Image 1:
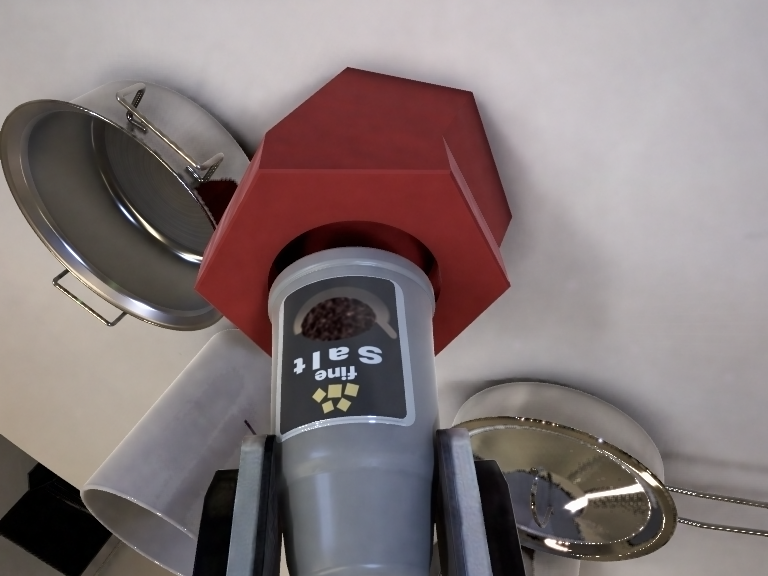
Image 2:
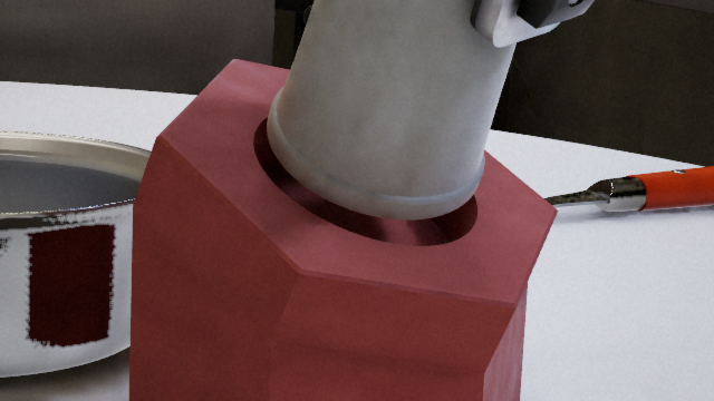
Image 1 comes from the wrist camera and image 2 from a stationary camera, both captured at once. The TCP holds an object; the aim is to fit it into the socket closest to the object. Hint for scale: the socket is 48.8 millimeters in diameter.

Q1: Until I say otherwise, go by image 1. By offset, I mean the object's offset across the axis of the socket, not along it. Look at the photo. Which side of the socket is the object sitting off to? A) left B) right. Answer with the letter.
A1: A
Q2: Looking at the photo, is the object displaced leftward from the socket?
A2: Yes
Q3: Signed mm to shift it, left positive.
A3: -1 mm
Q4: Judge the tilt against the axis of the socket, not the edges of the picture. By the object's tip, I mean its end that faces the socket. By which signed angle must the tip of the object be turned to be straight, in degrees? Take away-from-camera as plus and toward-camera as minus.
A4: +7°
